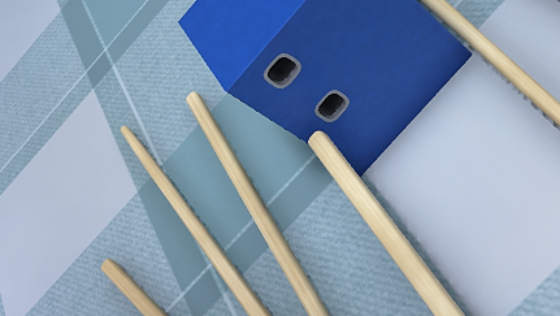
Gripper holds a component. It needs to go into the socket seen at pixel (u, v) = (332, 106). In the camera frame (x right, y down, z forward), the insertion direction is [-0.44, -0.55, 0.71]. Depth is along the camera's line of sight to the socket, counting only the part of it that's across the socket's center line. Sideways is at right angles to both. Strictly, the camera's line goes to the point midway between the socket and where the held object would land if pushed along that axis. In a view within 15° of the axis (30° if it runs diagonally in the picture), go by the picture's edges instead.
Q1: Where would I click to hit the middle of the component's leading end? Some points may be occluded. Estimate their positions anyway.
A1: (317, 138)

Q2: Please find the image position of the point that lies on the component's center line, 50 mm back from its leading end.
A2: (407, 258)

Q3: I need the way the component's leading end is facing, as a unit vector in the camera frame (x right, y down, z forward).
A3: [-0.44, -0.57, 0.70]

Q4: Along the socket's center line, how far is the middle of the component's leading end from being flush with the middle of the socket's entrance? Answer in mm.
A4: 2.7 mm

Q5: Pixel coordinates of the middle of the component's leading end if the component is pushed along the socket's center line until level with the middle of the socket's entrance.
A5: (312, 133)

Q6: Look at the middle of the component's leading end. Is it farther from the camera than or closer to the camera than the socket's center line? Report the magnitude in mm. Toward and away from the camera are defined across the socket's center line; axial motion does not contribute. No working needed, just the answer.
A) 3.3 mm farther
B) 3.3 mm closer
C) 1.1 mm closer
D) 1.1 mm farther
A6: A

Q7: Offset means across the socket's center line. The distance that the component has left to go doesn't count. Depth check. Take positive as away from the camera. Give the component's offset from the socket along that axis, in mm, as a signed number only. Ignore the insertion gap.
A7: +3.3

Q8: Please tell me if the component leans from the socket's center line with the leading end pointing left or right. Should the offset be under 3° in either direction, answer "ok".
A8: ok

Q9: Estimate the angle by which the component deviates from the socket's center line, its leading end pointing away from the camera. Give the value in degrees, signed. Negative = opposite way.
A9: -0.6
